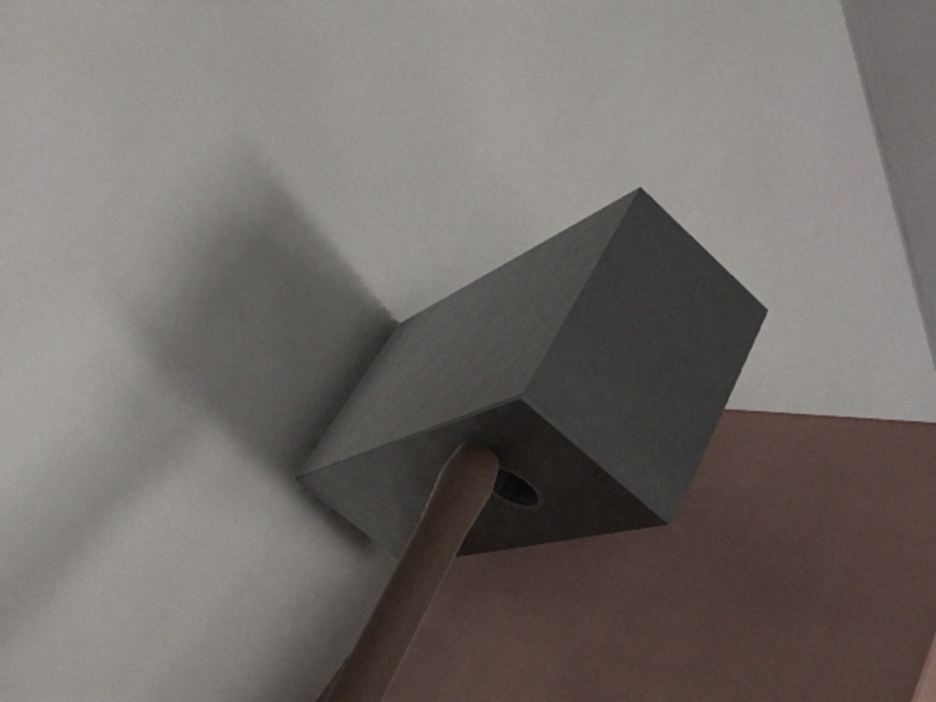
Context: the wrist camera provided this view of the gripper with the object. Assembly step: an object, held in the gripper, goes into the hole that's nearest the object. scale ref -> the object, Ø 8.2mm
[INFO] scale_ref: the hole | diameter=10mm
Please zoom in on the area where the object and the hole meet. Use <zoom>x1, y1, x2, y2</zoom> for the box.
<zoom>280, 340, 570, 630</zoom>
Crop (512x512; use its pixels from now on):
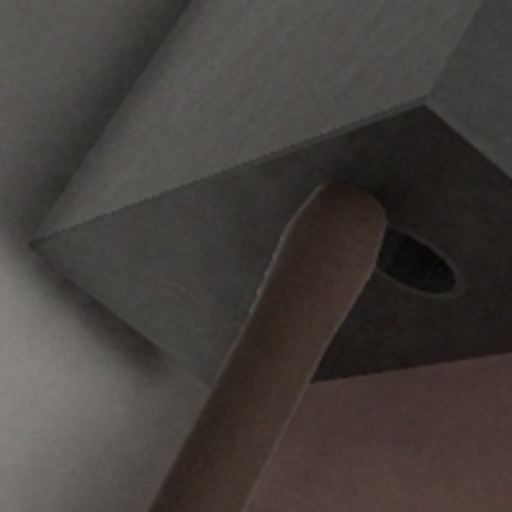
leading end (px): (350, 207)
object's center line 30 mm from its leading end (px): (202, 495)
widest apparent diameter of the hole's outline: 111 px
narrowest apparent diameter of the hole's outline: 45 px
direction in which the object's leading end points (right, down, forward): [0.39, -0.68, 0.63]
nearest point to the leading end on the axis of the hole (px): (398, 273)
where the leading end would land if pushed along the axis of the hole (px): (358, 194)
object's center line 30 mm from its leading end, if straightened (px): (178, 507)

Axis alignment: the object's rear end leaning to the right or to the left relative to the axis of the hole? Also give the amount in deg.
right, 2 deg

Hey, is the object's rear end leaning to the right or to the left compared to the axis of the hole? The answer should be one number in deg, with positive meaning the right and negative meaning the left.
+2

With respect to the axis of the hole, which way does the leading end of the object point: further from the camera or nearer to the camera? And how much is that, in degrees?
further, 10 deg

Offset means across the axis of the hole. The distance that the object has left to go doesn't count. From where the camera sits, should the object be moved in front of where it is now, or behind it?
behind

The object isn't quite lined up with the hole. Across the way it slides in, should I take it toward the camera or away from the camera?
away
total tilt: 10 deg
